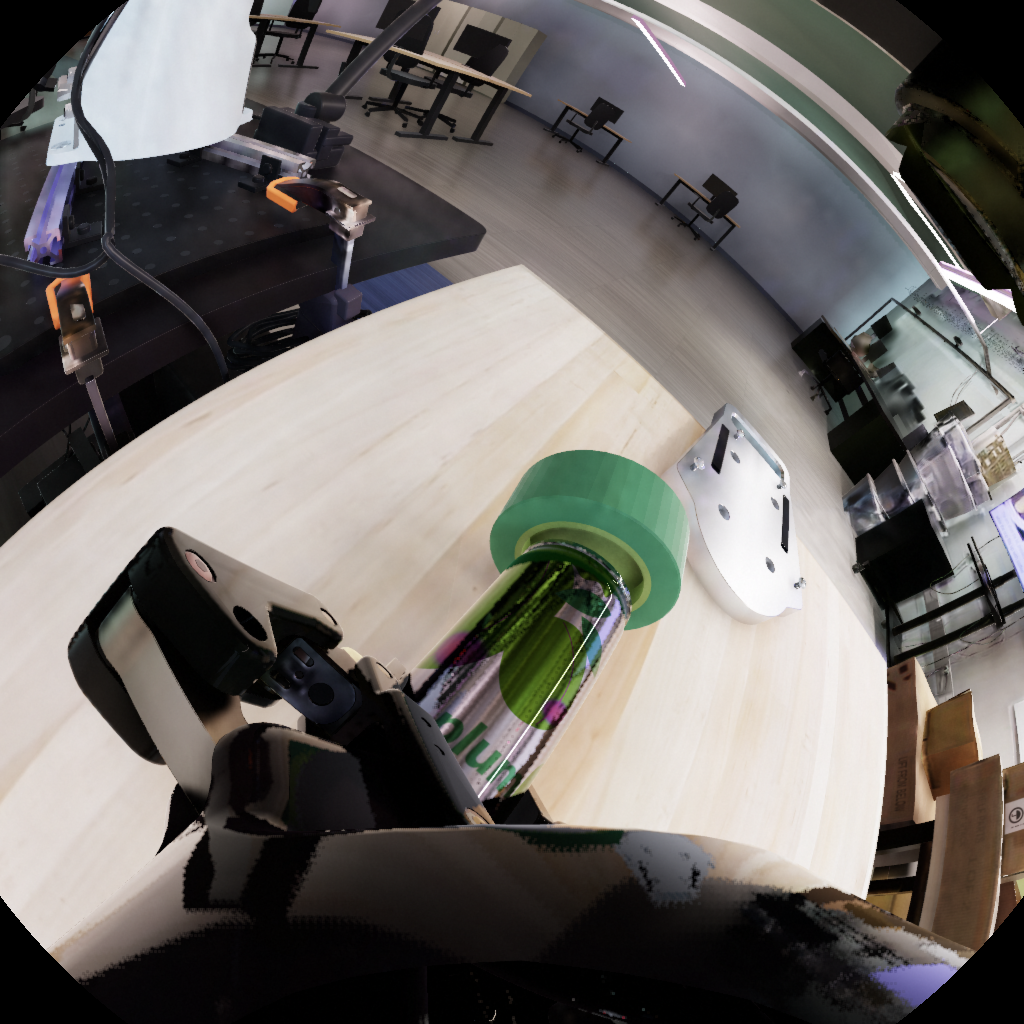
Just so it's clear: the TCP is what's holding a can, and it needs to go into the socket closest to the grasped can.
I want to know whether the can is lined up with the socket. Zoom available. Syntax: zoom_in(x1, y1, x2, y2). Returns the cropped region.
zoom_in(390, 430, 750, 790)
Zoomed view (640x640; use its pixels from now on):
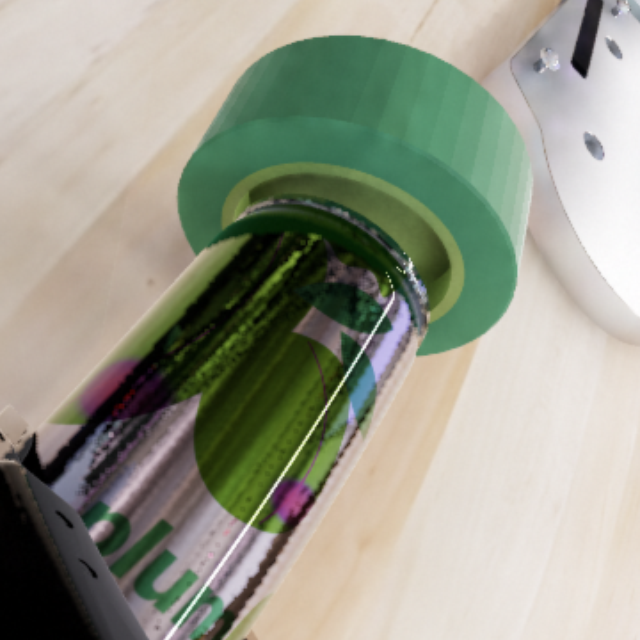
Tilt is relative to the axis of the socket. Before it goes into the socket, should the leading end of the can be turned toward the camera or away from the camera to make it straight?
toward
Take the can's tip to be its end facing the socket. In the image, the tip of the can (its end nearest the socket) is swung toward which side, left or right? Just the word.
right
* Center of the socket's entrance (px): [339, 256]
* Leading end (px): [326, 284]
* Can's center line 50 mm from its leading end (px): [209, 444]
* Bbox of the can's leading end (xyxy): [232, 192, 430, 363]
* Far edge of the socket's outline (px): [316, 314]
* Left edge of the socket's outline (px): [233, 216]
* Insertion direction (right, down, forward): [0.38, -0.66, 0.65]
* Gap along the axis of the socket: 9 mm
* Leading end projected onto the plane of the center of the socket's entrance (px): [337, 256]
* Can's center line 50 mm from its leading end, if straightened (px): [248, 474]
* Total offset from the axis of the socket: 0 mm
